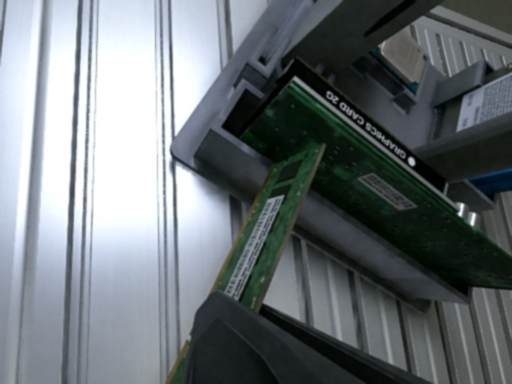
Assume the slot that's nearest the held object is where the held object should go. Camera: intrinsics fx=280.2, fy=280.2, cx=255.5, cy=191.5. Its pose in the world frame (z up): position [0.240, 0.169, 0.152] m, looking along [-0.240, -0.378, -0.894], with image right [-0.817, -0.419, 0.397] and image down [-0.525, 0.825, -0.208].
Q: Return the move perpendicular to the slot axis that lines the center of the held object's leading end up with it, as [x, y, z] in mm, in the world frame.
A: [-10.0, 0.0, 9.3]
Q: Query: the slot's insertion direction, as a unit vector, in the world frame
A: [0.00, -1.00, 0.00]
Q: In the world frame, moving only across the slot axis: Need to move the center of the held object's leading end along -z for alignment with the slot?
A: No
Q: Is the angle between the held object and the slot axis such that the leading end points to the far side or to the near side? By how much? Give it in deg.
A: Far side, 2 degrees
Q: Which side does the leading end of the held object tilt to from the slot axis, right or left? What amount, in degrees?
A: Left, 1 degree
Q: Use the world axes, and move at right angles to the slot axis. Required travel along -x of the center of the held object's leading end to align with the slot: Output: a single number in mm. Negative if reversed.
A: 10
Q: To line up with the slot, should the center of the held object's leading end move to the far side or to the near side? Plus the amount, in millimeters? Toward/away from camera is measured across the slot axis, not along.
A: Near side, 4 mm
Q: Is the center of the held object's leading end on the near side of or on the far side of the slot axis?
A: Far side
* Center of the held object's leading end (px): (295, 156)
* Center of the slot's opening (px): (390, 16)
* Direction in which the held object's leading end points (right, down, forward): [0.41, -0.82, 0.41]
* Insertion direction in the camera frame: [0.42, -0.83, 0.38]
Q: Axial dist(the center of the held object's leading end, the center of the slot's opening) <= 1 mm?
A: No
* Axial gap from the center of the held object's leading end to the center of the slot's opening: 92 mm
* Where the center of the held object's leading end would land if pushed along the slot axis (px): (361, 16)
